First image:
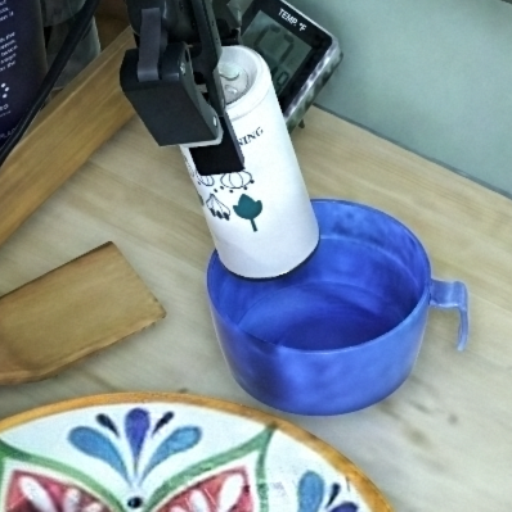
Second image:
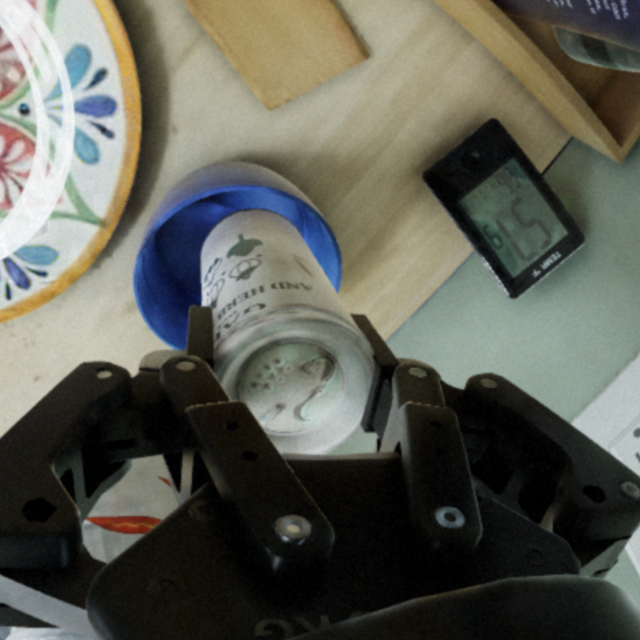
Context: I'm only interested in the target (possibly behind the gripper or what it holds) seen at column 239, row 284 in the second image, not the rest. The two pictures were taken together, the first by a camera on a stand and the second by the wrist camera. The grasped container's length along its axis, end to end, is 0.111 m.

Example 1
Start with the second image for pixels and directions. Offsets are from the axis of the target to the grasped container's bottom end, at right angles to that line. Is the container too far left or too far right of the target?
right
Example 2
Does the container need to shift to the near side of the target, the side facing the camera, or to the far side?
far
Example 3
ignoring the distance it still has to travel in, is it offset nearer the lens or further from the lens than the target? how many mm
nearer the lens, 22 mm
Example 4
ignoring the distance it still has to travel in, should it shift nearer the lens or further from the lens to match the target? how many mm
further from the lens, 22 mm
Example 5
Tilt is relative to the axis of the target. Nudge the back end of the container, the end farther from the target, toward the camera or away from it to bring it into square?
Away from it
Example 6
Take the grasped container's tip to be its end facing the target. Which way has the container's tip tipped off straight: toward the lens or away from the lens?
Away from the lens, by 11°.
